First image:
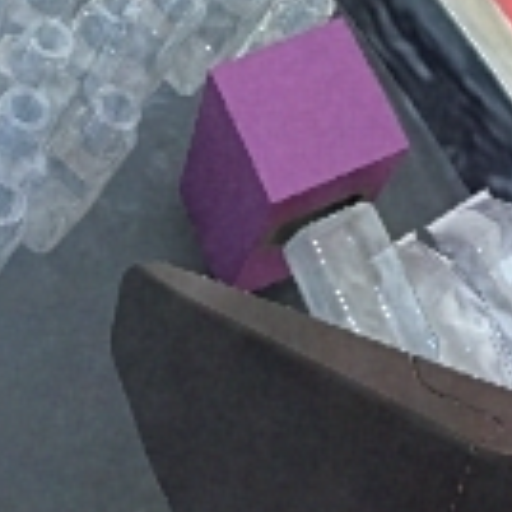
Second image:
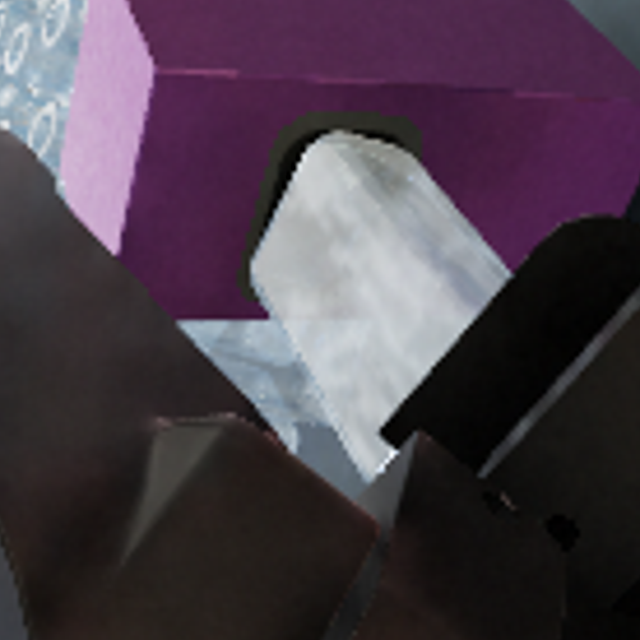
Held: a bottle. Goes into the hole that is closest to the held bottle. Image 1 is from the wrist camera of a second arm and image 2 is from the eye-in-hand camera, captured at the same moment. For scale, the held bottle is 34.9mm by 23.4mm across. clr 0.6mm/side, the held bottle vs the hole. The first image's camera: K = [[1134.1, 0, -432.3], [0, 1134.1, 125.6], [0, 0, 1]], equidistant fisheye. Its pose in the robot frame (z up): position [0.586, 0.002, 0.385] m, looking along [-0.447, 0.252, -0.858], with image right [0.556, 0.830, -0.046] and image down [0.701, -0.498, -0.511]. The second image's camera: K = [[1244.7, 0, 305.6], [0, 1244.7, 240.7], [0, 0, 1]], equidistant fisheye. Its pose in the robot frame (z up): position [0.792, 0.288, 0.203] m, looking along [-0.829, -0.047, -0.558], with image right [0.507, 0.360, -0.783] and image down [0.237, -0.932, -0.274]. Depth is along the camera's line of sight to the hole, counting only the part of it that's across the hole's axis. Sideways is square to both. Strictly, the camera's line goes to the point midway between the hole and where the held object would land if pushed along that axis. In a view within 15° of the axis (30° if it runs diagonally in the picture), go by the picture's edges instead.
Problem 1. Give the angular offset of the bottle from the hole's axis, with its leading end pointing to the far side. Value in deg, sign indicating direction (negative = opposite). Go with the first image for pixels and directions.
-3

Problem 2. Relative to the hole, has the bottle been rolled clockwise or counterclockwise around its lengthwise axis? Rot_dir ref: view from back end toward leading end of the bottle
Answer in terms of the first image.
Clockwise

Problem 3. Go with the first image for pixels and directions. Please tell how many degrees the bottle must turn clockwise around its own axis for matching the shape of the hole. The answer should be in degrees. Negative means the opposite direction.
-13

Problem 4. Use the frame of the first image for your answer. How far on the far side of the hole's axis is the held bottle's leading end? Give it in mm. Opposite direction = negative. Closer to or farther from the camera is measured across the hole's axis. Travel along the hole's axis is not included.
-1.2

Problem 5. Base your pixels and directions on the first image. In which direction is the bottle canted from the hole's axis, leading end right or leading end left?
Left

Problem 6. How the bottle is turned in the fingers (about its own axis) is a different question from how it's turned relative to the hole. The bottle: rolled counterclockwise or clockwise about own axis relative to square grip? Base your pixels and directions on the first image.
Counterclockwise
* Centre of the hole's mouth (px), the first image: (316,220)
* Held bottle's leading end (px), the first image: (325,224)
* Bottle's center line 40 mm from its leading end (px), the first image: (374,327)
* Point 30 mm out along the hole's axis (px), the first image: (349,297)
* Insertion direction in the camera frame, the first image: [-0.16, -0.84, 0.51]
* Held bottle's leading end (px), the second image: (327,215)
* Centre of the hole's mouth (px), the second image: (329,213)
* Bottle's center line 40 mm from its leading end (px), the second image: (422,350)
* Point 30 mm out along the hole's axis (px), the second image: (388,318)
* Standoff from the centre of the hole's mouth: 3.1 mm
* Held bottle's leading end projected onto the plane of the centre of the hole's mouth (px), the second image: (321,205)
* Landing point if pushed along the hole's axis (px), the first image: (322,216)
